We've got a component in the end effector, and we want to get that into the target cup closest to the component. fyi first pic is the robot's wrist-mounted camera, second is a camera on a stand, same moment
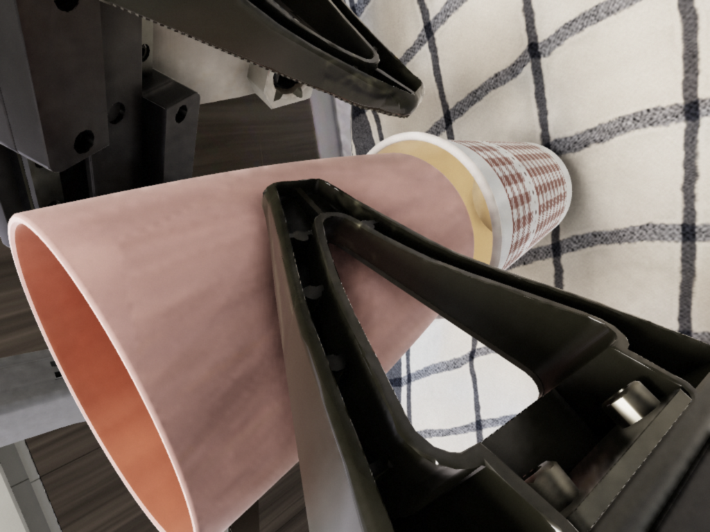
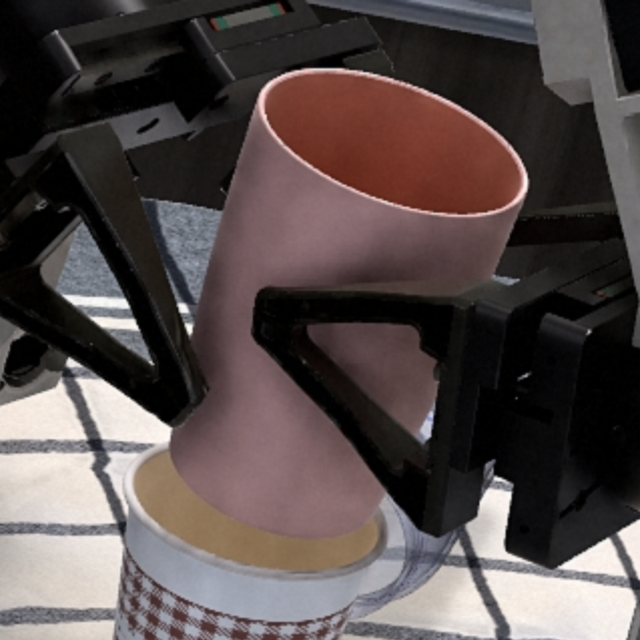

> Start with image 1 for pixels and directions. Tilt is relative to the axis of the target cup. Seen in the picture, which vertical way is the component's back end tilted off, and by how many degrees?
Down, 5°
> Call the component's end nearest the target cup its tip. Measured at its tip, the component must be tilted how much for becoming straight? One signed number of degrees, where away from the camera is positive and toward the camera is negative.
-3°
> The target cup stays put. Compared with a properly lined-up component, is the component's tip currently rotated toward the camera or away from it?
The tip is rotated 3° away from the camera.
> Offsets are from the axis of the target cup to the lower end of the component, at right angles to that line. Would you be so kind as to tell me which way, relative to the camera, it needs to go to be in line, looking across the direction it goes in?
Away from the camera
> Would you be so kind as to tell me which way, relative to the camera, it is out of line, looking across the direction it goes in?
Toward the camera
